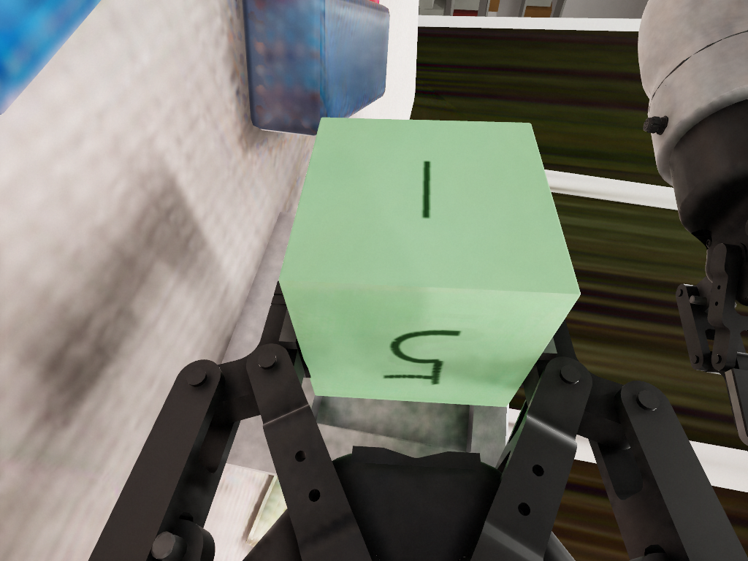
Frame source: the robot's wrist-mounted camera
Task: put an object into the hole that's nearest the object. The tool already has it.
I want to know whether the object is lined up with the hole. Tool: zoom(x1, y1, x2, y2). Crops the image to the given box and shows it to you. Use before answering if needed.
zoom(200, 50, 660, 510)
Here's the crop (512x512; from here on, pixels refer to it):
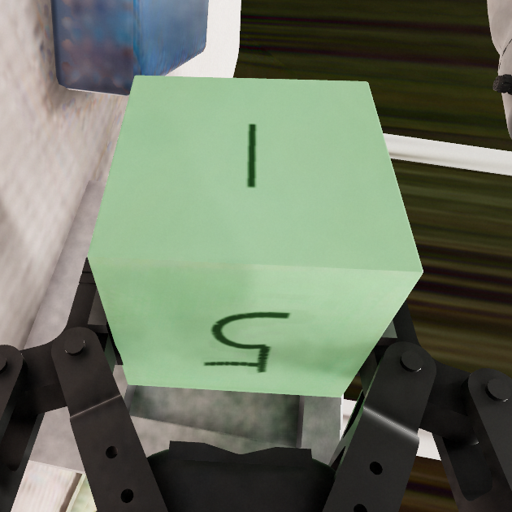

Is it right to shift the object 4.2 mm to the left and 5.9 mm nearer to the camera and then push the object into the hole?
No. Tilt the object's back end 8 degrees nearer to the camera, pivoting on its leading end. Roll it 7 degrees clockwise, as seen from its back end. Then make that move, and slide it straight in.

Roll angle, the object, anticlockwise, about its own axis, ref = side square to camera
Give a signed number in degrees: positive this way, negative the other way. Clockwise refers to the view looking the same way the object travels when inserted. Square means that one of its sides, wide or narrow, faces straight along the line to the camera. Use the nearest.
5
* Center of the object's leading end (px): (234, 301)
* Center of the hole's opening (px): (222, 343)
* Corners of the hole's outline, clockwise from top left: (159, 260), (312, 282), (301, 448), (119, 413)
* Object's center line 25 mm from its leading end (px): (239, 260)
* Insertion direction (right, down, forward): [0.05, 0.50, 0.86]
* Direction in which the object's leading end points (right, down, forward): [0.01, 0.61, 0.79]
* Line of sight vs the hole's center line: 19 degrees
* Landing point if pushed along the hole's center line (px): (232, 330)
